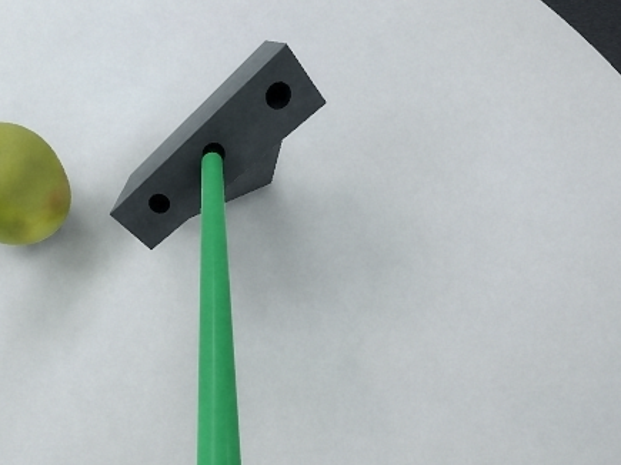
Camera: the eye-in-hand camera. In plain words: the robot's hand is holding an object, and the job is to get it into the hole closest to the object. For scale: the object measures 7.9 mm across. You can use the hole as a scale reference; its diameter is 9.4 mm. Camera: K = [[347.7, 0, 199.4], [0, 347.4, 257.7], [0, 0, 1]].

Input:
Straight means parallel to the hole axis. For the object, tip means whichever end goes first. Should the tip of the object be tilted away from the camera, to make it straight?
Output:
Yes

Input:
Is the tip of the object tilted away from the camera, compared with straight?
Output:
No
